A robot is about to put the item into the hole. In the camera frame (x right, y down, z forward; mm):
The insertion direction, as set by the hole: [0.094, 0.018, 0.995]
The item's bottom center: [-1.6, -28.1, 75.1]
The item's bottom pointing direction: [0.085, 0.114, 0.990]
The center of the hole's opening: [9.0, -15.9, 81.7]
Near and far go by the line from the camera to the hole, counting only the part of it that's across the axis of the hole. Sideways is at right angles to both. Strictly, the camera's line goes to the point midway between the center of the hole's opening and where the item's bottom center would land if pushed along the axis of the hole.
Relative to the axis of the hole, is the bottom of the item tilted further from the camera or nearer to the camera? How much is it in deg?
Nearer, 5 deg

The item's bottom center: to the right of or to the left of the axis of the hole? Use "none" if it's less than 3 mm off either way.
Left

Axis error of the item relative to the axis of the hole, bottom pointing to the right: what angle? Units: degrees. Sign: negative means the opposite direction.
-1

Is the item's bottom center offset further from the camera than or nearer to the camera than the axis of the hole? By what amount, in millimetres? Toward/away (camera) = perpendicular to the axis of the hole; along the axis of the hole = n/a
Further, 13.4 mm
